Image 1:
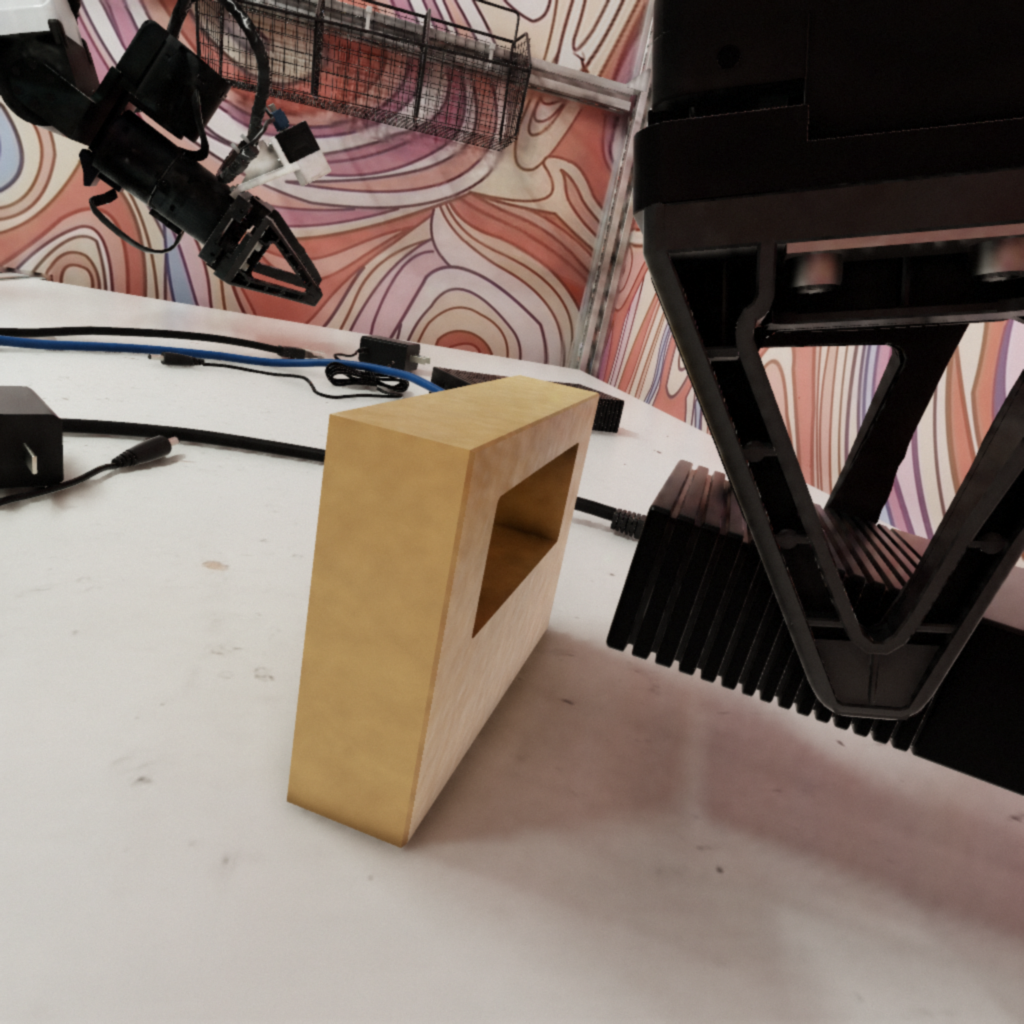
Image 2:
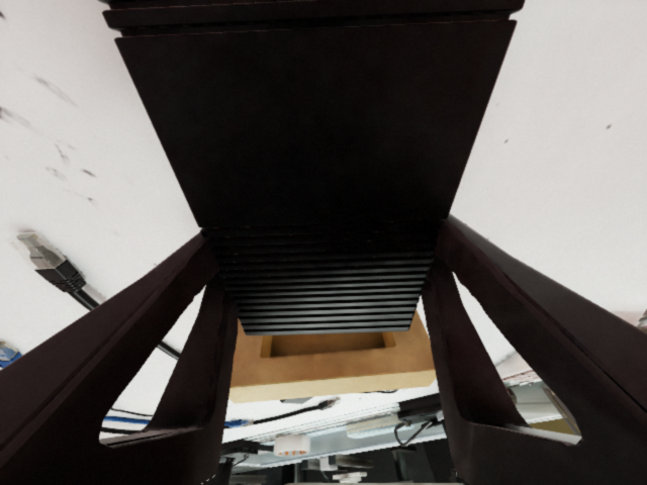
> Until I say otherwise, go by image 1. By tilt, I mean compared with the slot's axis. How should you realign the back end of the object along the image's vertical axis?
Tilt it up
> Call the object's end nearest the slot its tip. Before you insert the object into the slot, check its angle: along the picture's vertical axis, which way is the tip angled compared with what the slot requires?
Up
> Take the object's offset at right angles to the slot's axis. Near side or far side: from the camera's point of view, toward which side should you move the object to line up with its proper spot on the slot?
Far side
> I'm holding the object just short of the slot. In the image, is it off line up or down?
up
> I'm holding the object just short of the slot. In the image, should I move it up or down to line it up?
down
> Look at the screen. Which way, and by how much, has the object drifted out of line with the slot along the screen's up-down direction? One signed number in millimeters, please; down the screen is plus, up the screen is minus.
-4 mm
